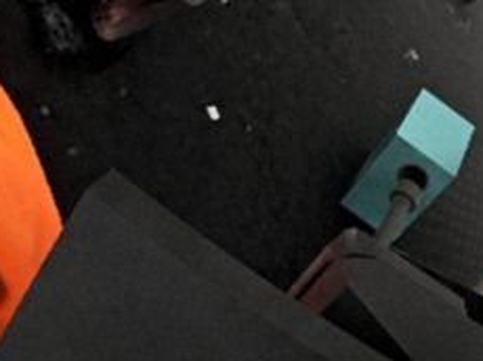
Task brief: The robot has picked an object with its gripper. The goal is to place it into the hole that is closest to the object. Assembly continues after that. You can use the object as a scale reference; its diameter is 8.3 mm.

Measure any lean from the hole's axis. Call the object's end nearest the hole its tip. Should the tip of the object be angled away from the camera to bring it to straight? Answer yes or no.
yes
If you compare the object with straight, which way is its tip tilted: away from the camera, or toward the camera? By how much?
Toward the camera, 12 degrees
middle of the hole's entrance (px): (412, 178)
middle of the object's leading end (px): (408, 189)
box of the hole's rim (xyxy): [397, 165, 427, 191]
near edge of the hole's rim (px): (418, 167)
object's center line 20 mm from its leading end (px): (381, 240)
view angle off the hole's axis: 36°
